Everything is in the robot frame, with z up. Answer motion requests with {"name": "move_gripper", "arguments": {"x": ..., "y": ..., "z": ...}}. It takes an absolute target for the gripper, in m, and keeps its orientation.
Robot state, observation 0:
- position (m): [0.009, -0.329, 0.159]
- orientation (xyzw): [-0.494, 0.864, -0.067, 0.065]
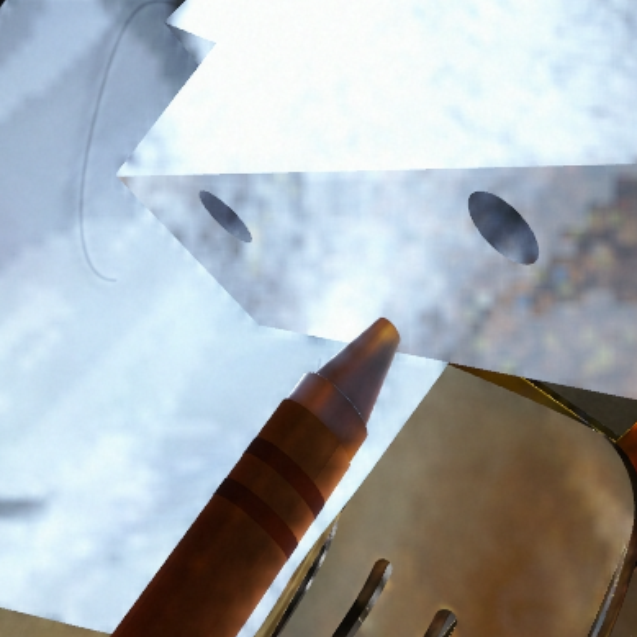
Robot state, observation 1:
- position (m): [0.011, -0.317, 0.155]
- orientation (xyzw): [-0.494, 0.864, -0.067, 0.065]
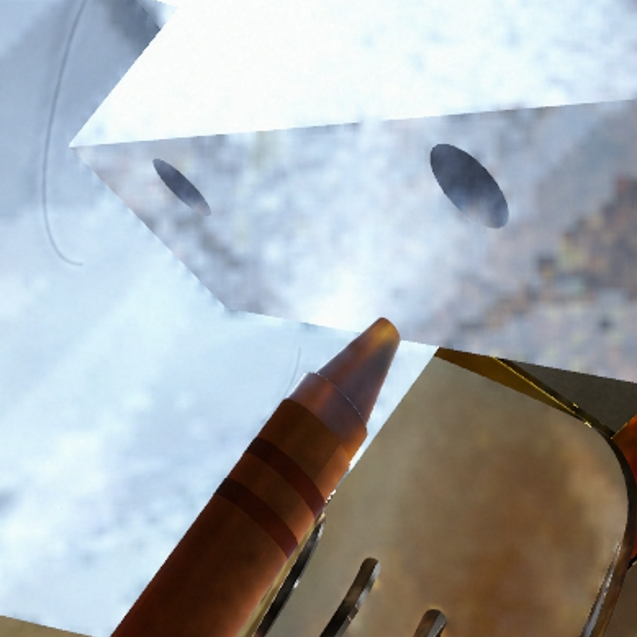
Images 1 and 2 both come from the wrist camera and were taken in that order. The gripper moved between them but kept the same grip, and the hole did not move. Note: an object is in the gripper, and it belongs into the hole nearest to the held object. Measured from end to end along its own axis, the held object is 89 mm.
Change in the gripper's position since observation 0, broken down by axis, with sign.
[0.002, 0.012, -0.004]
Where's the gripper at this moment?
[0.011, -0.317, 0.155]
